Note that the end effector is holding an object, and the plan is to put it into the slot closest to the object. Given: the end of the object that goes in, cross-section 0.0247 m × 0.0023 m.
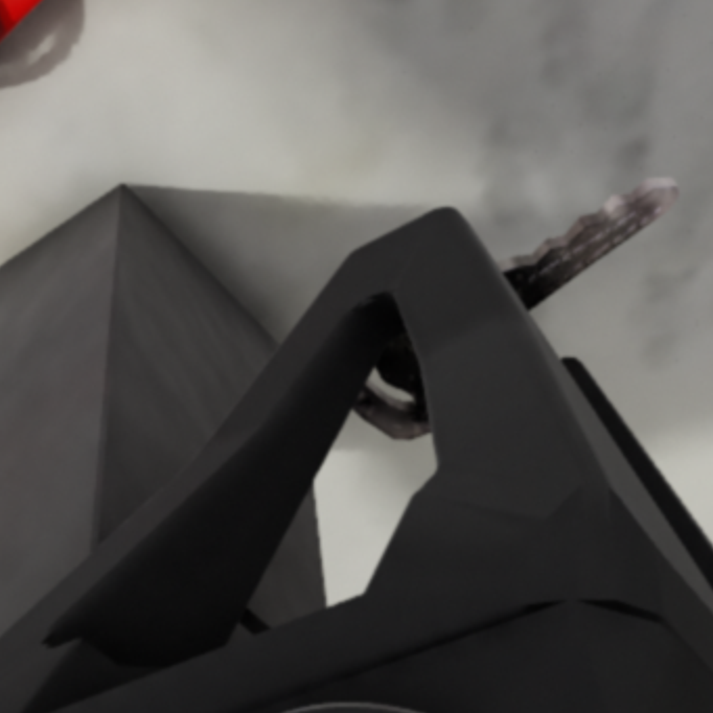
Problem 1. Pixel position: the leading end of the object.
(345, 400)
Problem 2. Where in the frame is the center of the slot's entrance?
(221, 596)
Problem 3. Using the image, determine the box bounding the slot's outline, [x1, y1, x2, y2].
[152, 526, 286, 662]
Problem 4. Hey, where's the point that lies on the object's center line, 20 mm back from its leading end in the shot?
(485, 309)
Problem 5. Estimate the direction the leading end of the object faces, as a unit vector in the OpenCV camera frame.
[-0.81, 0.55, 0.19]
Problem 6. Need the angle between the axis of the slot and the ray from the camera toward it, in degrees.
64.0
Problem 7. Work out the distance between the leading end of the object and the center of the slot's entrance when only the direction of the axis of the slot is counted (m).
0.0265
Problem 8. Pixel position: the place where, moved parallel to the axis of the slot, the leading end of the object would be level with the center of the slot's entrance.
(169, 509)
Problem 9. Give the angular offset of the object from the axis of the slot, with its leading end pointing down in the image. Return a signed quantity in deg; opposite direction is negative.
+1.5
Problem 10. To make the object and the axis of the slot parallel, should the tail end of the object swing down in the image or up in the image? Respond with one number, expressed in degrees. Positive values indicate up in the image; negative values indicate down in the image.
-1.5
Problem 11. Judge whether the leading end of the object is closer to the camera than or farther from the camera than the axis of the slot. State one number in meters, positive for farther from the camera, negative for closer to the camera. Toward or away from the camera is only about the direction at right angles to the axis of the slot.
-0.0008
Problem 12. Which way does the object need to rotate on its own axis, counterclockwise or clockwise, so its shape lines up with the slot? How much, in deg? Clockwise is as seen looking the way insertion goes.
0.7° clockwise
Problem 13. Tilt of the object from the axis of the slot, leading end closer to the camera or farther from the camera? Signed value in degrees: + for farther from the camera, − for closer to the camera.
-1.0
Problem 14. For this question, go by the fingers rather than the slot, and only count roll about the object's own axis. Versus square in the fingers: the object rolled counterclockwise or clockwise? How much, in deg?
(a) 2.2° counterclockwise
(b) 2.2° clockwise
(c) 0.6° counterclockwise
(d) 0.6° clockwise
a
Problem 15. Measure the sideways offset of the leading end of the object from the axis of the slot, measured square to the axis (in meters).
0.0124
